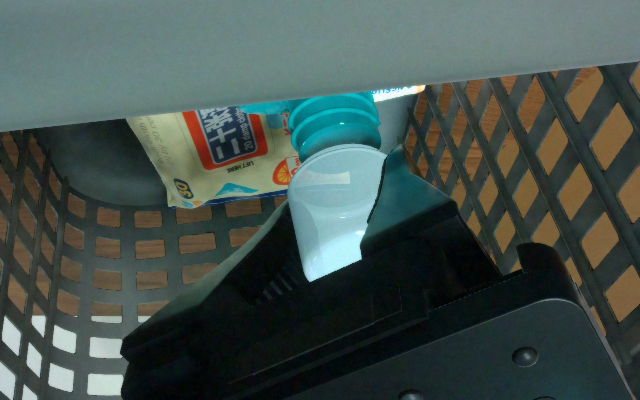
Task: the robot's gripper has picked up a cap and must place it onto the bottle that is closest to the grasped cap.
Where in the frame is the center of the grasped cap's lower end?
[341, 177]
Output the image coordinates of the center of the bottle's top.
[340, 152]
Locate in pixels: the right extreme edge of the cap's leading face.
[389, 165]
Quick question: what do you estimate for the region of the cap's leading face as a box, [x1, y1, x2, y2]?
[292, 143, 390, 207]
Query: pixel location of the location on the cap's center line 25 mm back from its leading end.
[358, 245]
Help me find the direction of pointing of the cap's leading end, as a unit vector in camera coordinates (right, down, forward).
[-0.17, -0.79, 0.60]
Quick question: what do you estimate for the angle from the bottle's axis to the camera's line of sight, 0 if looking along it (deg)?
56°
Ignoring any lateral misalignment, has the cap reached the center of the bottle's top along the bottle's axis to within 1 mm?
No
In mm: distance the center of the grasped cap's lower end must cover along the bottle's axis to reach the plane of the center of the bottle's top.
9.0 mm
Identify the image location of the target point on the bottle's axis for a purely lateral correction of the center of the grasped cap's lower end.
[346, 175]
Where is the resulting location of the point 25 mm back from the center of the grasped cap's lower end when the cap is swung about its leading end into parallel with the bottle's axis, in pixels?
[359, 249]
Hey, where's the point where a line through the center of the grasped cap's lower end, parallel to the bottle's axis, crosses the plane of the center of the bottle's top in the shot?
[335, 153]
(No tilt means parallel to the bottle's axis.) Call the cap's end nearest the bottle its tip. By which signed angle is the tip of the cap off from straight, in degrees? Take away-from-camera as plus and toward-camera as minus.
+6°
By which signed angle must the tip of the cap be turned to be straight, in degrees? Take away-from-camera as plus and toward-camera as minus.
-6°
